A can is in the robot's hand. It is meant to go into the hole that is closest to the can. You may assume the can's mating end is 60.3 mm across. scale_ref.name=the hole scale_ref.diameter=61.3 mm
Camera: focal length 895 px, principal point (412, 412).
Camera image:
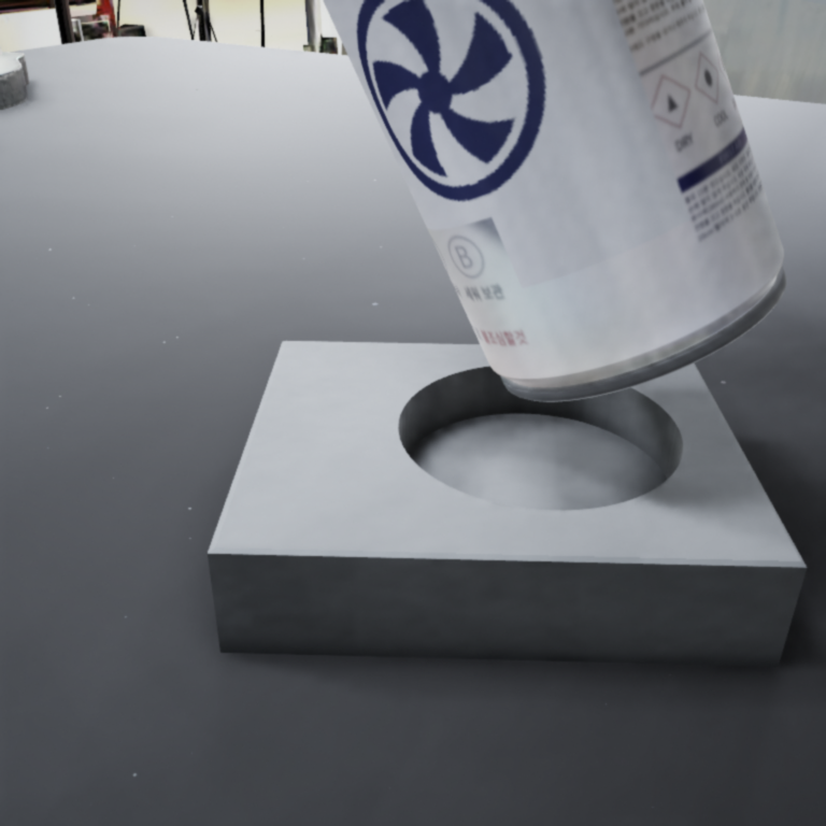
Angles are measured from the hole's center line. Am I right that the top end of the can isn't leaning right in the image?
Yes
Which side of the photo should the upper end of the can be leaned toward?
The right.
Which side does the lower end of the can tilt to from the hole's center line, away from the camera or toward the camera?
toward
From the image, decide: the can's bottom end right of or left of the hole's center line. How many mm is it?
right, 17.9 mm
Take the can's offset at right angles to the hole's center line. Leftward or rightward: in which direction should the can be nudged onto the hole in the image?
Leftward
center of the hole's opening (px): (538, 427)
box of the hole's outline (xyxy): [398, 364, 683, 510]
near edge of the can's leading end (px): (633, 388)
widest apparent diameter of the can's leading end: 301 px
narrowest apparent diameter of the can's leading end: 96 px
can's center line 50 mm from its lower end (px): (543, 91)
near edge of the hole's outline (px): (522, 507)
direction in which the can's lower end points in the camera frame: [0.42, 0.85, 0.31]
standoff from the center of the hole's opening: 24.8 mm
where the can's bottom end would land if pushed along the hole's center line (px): (622, 433)
